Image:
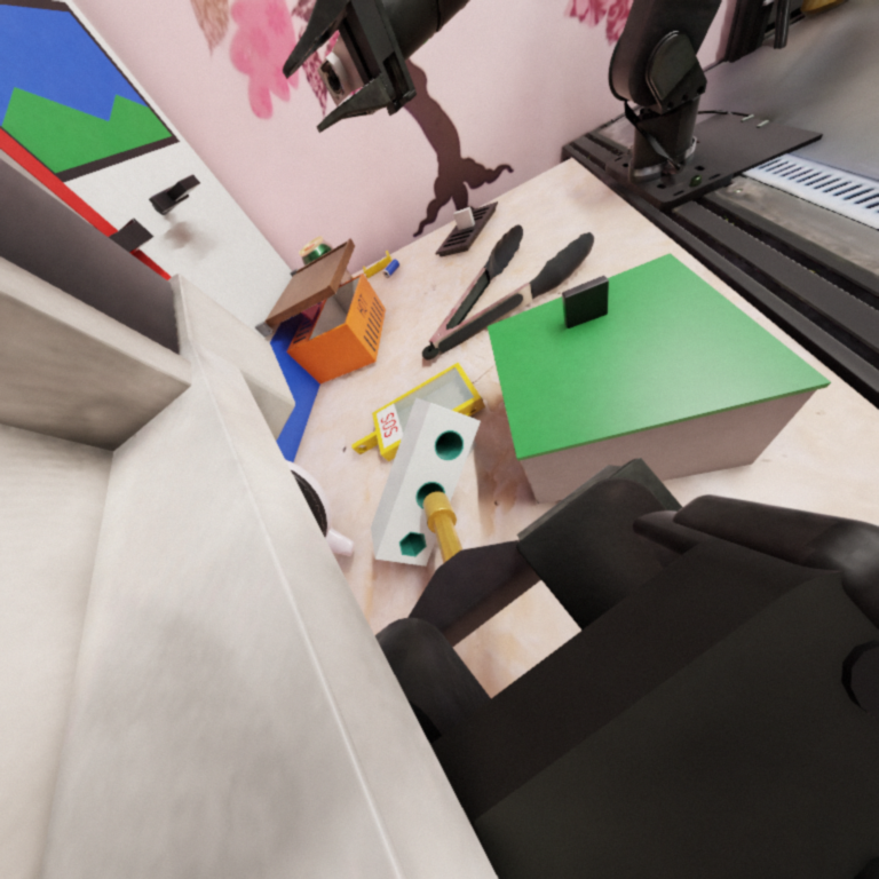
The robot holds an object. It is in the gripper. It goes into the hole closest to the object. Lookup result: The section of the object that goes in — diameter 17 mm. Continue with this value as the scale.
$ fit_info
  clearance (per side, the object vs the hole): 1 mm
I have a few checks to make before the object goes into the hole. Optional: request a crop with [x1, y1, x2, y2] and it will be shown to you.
[390, 480, 510, 600]
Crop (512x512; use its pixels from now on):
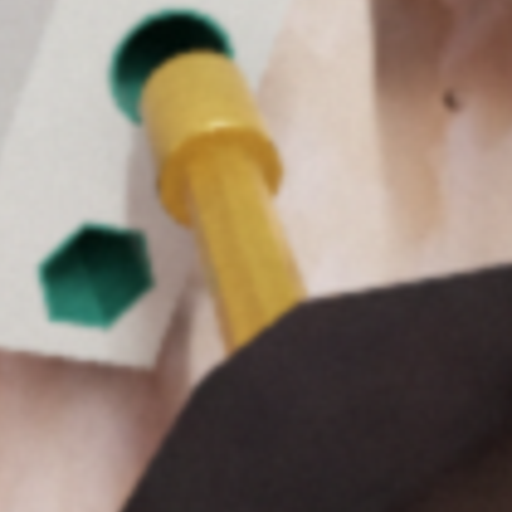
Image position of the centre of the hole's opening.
(172, 70)
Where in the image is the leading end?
(193, 96)
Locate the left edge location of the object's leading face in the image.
(139, 100)
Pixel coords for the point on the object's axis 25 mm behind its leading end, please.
(225, 193)
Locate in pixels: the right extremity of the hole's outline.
(228, 62)
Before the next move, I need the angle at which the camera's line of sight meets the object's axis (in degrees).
32°
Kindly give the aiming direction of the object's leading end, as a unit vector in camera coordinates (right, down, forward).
[-0.18, -0.30, 0.94]
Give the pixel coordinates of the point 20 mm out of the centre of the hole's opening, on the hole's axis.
(209, 124)
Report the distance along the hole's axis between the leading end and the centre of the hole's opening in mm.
13.6 mm
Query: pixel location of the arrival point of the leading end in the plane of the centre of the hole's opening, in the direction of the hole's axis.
(169, 61)
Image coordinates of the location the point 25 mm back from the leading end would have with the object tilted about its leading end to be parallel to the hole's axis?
(248, 176)
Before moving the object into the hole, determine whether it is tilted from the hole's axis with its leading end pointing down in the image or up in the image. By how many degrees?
up, 5°
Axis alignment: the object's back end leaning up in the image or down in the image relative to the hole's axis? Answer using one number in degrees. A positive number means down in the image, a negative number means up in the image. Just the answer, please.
5
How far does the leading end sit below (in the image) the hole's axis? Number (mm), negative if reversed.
-1.6
